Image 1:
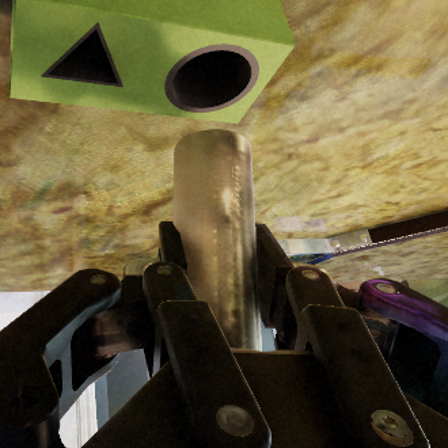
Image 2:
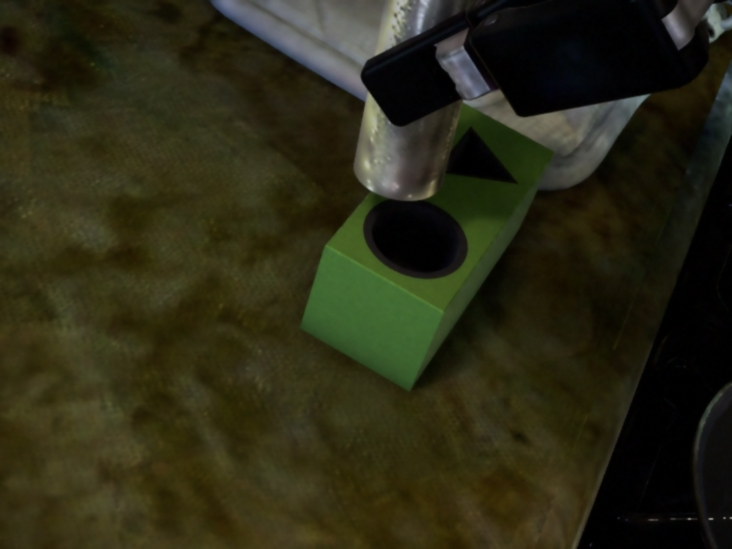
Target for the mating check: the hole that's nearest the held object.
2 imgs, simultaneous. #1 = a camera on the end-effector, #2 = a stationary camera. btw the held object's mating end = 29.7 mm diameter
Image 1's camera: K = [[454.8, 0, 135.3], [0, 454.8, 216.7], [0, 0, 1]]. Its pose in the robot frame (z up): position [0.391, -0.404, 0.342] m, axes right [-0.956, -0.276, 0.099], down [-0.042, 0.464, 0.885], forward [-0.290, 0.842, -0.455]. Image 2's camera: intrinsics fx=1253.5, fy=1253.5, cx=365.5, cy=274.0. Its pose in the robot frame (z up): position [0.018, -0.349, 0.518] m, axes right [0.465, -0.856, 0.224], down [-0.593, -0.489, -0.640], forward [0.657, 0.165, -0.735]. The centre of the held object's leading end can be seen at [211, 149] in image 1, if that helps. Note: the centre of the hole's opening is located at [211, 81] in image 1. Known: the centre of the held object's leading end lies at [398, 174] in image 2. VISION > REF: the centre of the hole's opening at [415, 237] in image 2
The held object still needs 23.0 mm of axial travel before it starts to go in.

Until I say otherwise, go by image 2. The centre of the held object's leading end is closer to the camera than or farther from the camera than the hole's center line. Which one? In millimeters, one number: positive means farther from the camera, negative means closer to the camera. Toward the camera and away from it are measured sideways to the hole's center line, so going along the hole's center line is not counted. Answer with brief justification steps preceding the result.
Image 2: leading end at [398, 174], hole at [415, 237]
Image 1: leading end at [211, 149], hole at [211, 81]
Let g be the gap along the axis, d the offset away from image 2's camera, and s the offset to the right in image 2
s ≈ -12.7 mm
In image 2 it looks 17.0 mm out along the axis: 0.71 g + 0.71 d + 0.01 s = 17.0
In image 1 it looks 24.8 mm out along the axis: 0.75 g - 0.23 d - 0.62 s = 24.8
Solving: g = 22.9 mm, d = 1.2 mm
Final answer: 1.2

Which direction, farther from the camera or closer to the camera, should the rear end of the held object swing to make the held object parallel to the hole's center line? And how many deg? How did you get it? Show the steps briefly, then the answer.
Leading end at [398, 174]
50 mm back along its center line: [426, 40]
If it were straight, that would be at [438, 57]
The difference has a component of 13.8 px farther from the camera
At about 2.03 px/mm, that's 13.8 / 2.03 = 6.8 mm
Its rear end leans asin(6.8 / 50) = 8° that way, so its leading end points closer to the camera
Final answer: closer, 8°

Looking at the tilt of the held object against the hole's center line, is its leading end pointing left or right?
right
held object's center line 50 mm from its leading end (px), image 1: [214, 273]
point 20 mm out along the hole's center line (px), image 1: [220, 121]
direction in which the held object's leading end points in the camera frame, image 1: [0.04, -0.93, 0.37]
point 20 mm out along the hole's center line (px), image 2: [431, 196]
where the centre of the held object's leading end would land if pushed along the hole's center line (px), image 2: [381, 221]
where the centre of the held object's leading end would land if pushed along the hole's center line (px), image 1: [202, 103]
